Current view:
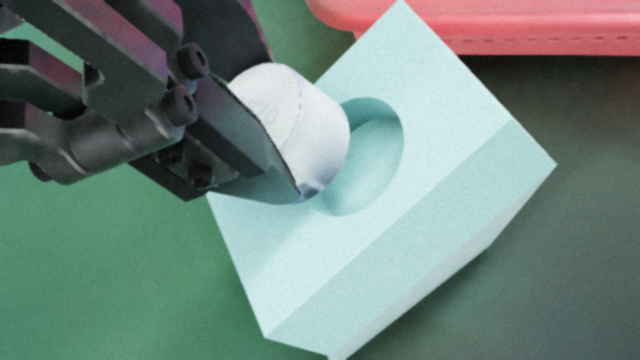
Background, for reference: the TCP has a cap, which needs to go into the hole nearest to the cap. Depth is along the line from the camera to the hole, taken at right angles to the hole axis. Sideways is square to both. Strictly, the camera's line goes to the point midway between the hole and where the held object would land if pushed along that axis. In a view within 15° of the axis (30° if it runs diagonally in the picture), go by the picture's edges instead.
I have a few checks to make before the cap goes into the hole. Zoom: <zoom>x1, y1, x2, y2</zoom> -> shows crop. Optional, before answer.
<zoom>180, 70, 470, 360</zoom>
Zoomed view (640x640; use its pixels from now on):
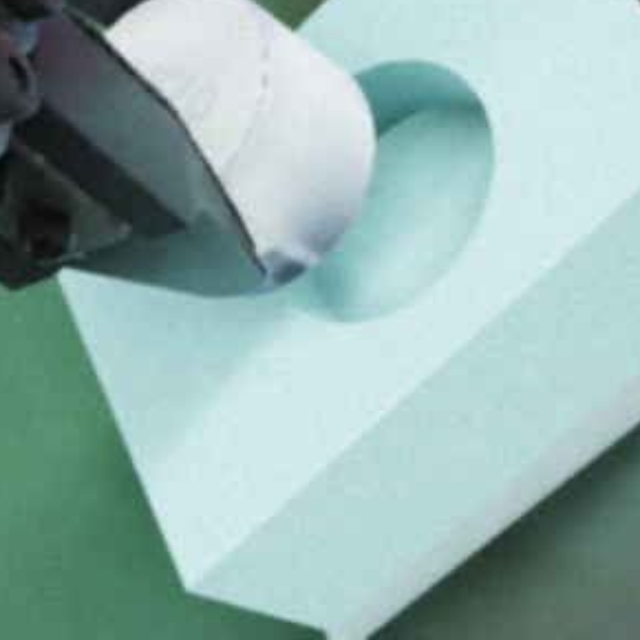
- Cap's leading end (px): (265, 176)
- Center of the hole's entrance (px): (371, 188)
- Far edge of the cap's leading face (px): (191, 128)
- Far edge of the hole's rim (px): (288, 137)
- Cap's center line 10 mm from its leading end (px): (216, 143)
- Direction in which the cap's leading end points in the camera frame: [0.56, 0.36, 0.75]
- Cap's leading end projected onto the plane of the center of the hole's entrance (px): (299, 197)
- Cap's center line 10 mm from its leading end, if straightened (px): (213, 144)

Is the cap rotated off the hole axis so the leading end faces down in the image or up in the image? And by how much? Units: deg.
2° down

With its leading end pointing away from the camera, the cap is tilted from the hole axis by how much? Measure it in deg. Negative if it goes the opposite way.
2

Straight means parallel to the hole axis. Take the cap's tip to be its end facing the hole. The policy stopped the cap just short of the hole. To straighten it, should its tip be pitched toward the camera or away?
Its tip should be pitched toward the camera.

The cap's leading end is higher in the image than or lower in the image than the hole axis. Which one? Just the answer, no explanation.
Lower

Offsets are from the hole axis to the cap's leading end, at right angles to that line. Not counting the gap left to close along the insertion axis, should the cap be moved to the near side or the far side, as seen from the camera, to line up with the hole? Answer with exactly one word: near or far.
near

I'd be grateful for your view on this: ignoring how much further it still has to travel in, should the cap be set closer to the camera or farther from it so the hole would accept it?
closer
